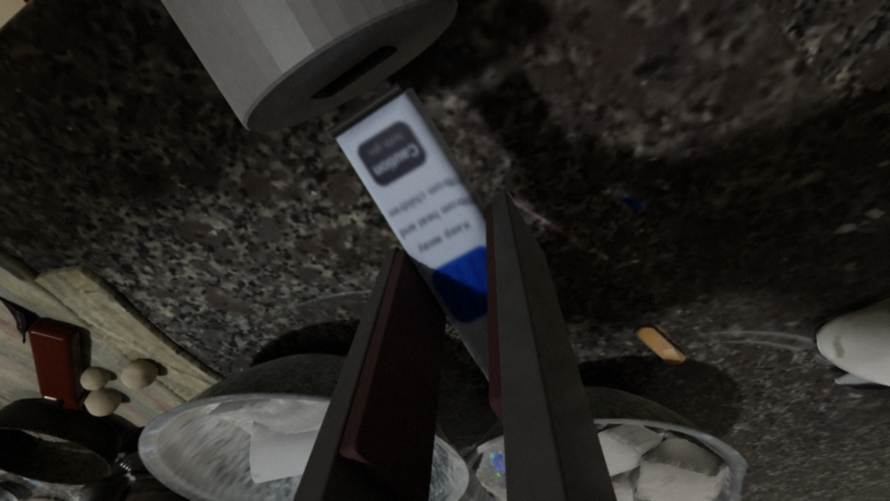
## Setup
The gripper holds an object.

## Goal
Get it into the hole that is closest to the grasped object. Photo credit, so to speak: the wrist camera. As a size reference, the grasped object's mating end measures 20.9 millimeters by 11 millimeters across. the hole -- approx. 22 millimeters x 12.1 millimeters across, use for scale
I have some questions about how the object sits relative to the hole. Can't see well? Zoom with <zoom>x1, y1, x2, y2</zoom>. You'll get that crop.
<zoom>200, 0, 660, 460</zoom>
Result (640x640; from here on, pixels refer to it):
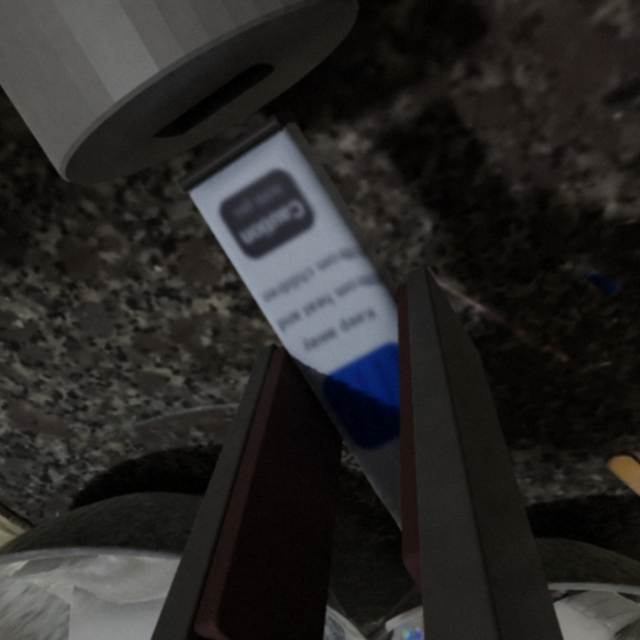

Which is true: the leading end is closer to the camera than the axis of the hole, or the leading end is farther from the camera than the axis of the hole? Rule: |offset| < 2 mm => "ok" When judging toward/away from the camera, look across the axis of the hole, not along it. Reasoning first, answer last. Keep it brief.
Leading end at [235, 145], hole at [215, 102]
Gap along the axis ≈ 7.8 mm
Pushed straight in, it lands at [209, 100]
Its miss has a component of 4.7 px closer to the camera
Scale that way ≈ 1.41 px/mm
Offset = 4.7 / 1.41 = 3.3 mm
So: closer

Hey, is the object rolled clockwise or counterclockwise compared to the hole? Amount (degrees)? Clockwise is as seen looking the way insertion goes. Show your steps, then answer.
Across its leading end, its midline runs from [188, 176] to [284, 112]
Matched to the hole, that would run from [188, 176] to [284, 112]
So it's rolled about 0°
So: 0°

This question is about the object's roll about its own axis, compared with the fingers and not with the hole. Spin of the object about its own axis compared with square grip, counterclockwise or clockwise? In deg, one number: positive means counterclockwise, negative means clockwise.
+1

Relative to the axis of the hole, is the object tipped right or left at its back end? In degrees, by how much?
1° right

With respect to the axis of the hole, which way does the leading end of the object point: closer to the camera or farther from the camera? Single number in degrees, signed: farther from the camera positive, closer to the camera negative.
-1

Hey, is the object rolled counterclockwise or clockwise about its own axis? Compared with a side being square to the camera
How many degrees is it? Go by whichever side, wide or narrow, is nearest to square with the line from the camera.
20° counterclockwise

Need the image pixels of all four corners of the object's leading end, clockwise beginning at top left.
[174, 180], [274, 112], [293, 111], [201, 173]

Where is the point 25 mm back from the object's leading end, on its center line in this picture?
[314, 278]

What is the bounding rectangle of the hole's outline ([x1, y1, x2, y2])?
[152, 63, 275, 137]

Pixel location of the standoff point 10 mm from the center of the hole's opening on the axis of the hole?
[247, 158]

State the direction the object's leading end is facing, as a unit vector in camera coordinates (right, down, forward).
[-0.50, -0.83, -0.24]

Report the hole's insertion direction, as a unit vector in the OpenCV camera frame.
[-0.49, -0.84, -0.23]

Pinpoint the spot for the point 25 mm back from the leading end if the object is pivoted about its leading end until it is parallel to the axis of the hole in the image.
[312, 280]

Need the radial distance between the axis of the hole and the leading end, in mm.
3.4
